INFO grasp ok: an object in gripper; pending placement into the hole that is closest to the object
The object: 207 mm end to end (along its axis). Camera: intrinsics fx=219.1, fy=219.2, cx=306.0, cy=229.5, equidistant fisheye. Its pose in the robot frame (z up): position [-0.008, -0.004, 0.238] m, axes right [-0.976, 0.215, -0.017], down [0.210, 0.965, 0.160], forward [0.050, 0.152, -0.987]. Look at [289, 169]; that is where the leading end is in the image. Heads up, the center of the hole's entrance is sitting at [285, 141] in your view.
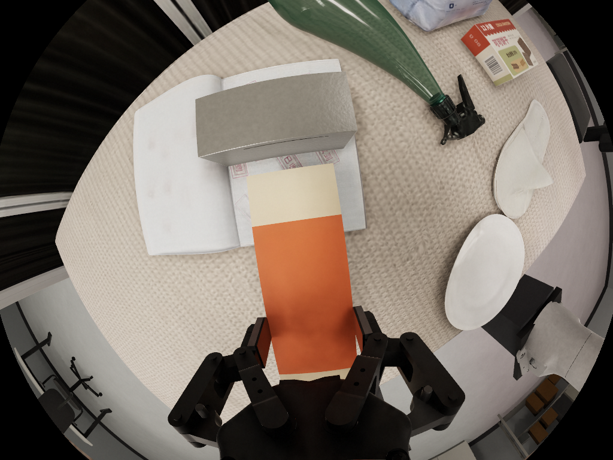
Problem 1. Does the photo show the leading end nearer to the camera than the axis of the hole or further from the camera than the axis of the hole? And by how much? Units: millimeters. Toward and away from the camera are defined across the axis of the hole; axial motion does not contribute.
Can't tell exactly from this view: somewhere between 11.0 mm nearer and 3.0 mm further. I'd look again from closer, or from another side.

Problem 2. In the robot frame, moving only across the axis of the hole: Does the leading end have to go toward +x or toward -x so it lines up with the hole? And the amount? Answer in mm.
+x, 0.5 mm

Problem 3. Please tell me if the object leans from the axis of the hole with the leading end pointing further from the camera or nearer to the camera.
further

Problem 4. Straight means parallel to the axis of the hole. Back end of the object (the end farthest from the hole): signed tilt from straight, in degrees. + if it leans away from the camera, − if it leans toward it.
-10°

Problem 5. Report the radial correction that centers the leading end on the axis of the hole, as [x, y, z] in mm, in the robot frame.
[0.5, 0.0, -5.4]

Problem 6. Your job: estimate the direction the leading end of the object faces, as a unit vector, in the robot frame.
[-0.07, -0.98, -0.17]
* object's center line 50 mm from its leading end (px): [297, 234]
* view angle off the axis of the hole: 75°
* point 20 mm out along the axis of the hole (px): [288, 165]
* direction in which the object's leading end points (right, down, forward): [-0.14, -0.99, 0.01]
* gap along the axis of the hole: 23.4 mm
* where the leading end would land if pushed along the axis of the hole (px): [285, 139]
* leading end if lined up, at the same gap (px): [289, 170]
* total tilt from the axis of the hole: 10°
